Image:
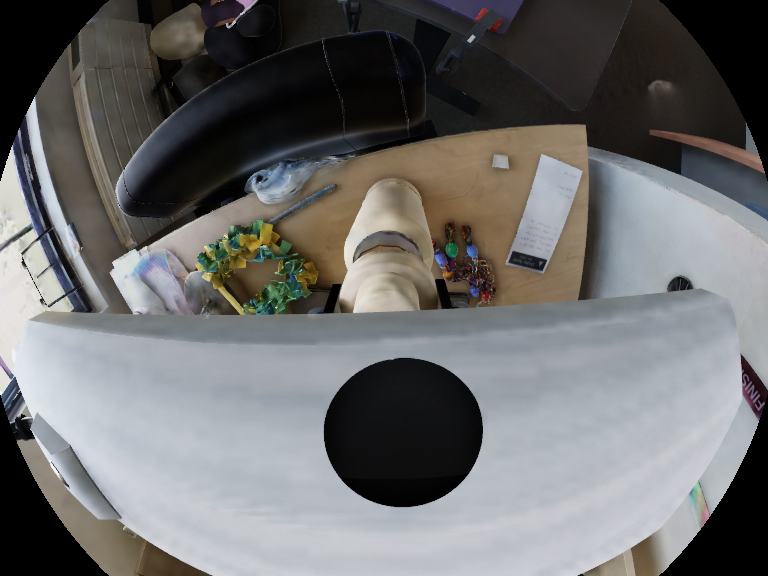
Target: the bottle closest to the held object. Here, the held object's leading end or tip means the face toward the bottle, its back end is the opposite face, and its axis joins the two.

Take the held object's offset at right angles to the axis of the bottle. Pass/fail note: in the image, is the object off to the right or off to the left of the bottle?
Off to the right
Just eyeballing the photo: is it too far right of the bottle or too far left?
It's too far right.
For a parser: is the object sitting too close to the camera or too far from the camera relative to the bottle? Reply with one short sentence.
It is too close to the camera.
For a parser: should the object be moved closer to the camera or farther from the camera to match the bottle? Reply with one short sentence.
It should be moved farther from the camera.
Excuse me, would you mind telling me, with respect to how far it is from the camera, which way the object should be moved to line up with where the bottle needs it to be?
Farther from the camera
